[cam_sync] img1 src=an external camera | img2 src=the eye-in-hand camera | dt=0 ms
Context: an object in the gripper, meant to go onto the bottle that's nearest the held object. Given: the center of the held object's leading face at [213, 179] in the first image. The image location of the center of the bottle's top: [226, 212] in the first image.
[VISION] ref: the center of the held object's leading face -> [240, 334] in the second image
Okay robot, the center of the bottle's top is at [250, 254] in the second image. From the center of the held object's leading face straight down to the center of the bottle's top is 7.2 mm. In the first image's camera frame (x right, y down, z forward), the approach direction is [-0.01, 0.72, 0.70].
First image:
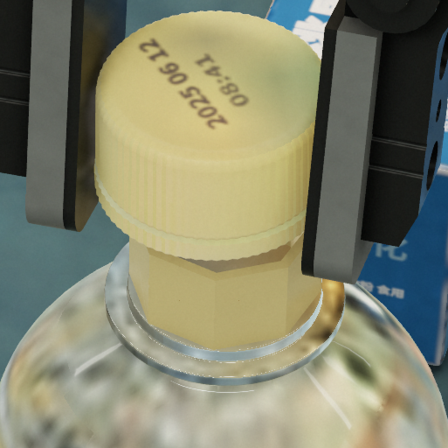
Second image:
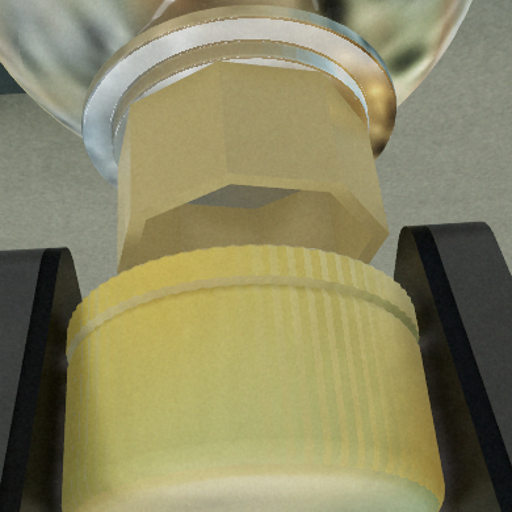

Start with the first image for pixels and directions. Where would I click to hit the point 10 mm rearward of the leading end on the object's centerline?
[213, 121]
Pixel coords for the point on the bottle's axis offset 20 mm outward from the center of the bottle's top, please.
[229, 98]
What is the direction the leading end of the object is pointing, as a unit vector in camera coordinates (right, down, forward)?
[0.00, 0.72, 0.69]
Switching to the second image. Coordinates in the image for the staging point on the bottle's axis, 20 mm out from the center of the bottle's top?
[270, 468]
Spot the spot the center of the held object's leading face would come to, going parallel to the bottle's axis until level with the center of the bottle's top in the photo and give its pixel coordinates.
[235, 265]
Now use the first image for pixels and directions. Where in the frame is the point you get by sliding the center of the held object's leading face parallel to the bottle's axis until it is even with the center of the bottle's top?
[212, 220]
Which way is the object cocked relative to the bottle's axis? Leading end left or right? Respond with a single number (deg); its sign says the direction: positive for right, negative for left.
1
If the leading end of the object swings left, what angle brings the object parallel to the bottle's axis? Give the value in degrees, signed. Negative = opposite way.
1
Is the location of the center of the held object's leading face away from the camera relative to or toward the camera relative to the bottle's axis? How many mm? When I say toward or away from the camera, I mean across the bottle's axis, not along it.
Toward, 1.4 mm
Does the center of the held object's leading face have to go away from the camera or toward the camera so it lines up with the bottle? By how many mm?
Away, 1.4 mm
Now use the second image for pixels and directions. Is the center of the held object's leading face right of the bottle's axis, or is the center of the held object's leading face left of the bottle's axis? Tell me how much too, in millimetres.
Left, 1.5 mm
